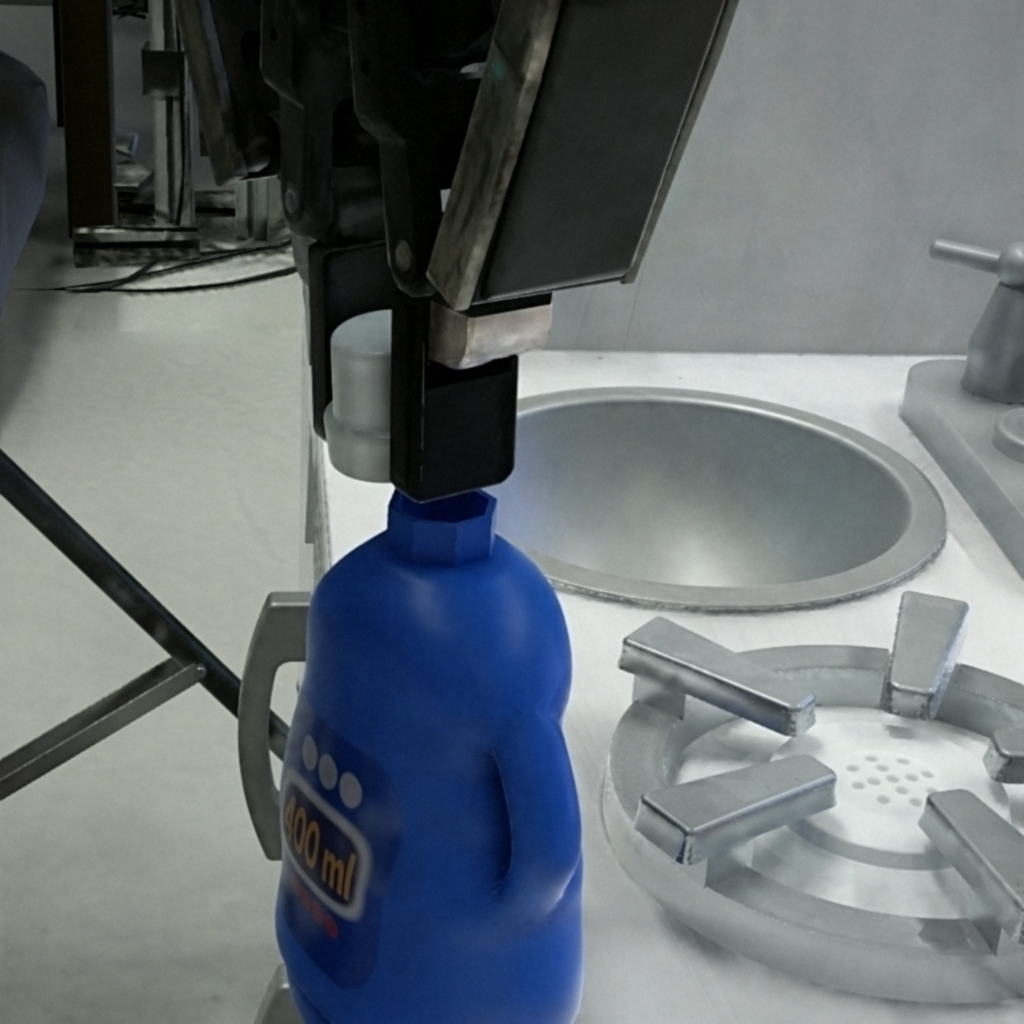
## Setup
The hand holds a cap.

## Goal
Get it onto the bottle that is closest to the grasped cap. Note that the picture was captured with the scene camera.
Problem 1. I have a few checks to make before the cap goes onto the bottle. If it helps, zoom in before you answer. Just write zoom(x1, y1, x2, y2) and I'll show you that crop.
zoom(220, 290, 580, 650)
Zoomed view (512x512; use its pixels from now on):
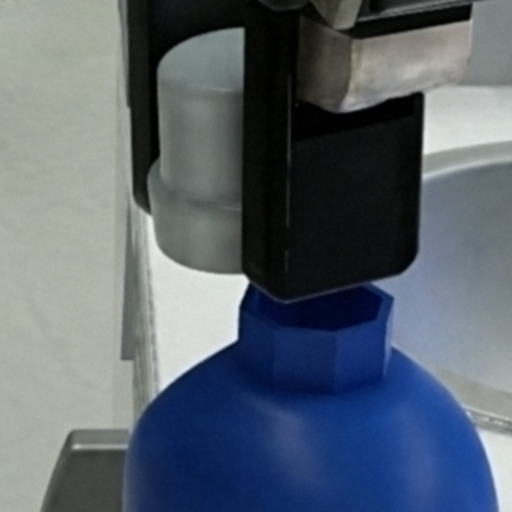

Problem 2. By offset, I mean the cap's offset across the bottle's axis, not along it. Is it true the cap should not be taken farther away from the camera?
Yes

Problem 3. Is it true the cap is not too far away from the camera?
No

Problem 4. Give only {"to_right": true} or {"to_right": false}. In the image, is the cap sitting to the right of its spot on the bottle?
{"to_right": false}

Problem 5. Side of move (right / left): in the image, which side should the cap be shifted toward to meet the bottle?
Right

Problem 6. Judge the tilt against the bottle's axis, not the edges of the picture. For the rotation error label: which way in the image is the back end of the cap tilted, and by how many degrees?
Left, 7°

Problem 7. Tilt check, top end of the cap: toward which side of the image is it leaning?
Left

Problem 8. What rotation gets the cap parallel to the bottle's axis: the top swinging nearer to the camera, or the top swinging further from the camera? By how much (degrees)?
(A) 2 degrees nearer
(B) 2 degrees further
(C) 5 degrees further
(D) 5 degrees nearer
C

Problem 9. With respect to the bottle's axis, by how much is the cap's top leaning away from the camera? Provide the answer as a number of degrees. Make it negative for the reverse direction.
-5
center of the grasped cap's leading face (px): [254, 229]
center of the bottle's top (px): [316, 301]
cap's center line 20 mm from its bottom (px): [239, 85]
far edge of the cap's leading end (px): [256, 183]
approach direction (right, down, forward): [-0.06, 0.90, 0.42]
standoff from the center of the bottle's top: 6.3 mm
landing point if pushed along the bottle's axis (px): [252, 275]
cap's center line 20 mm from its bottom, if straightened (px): [260, 79]
